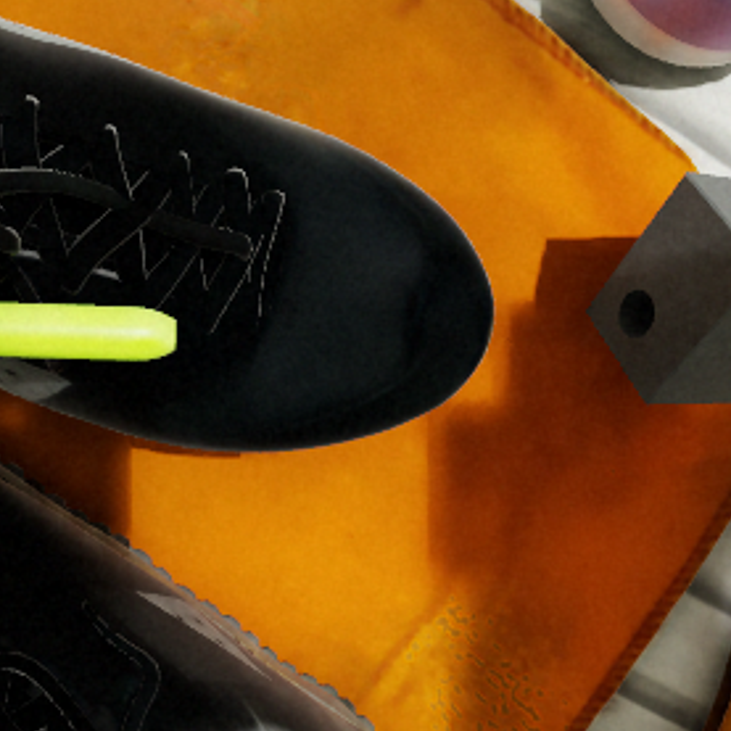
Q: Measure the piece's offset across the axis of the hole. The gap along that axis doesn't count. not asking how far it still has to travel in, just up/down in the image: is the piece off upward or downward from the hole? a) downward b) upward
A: a

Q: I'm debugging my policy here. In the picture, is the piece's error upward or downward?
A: Downward

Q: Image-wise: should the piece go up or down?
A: Up

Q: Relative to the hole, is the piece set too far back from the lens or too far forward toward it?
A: Too far forward toward the lens, 7.4 mm.

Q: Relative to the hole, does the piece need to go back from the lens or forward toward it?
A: Back from the lens, 7.4 mm.

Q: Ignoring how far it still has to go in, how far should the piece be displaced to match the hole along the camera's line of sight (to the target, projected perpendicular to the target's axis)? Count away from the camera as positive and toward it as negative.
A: +7.4 mm

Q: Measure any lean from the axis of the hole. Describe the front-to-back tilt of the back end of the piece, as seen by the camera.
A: Leaning away from the camera

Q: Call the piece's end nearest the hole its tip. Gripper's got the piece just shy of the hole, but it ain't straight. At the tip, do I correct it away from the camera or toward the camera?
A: Away
